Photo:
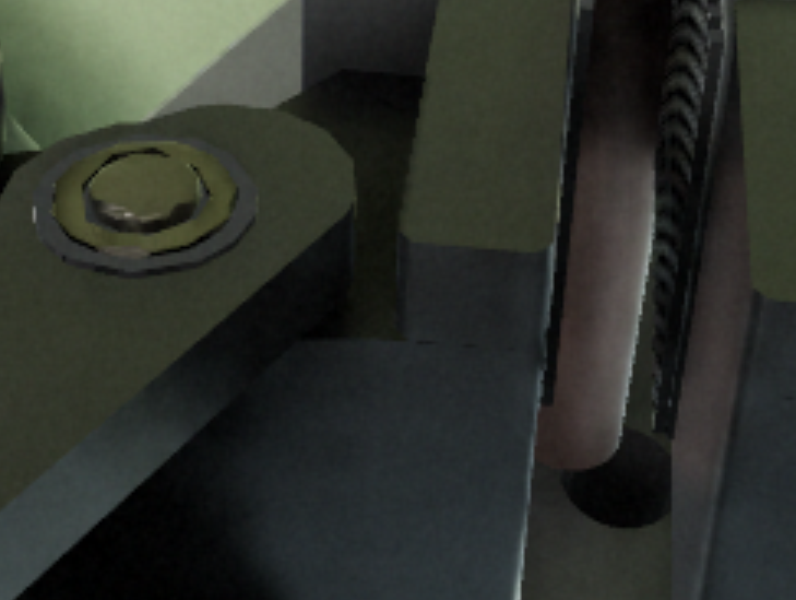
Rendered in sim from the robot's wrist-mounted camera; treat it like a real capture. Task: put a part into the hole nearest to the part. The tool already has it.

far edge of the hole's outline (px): (633, 428)

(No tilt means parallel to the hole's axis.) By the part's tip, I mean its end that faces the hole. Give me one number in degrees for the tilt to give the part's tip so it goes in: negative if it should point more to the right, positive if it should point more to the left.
+6°

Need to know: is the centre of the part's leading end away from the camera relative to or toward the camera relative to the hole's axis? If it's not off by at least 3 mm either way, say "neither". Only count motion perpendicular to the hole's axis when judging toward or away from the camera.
neither
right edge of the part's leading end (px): (619, 443)
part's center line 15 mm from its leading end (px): (600, 189)

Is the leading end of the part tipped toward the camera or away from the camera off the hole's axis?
toward

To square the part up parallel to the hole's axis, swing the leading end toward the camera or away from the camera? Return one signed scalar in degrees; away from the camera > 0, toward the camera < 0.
7
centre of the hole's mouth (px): (619, 475)
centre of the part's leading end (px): (567, 431)
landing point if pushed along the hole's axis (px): (561, 452)
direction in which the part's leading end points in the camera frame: [-0.10, 0.82, 0.56]
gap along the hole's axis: 1.8 mm
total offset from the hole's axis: 3.1 mm
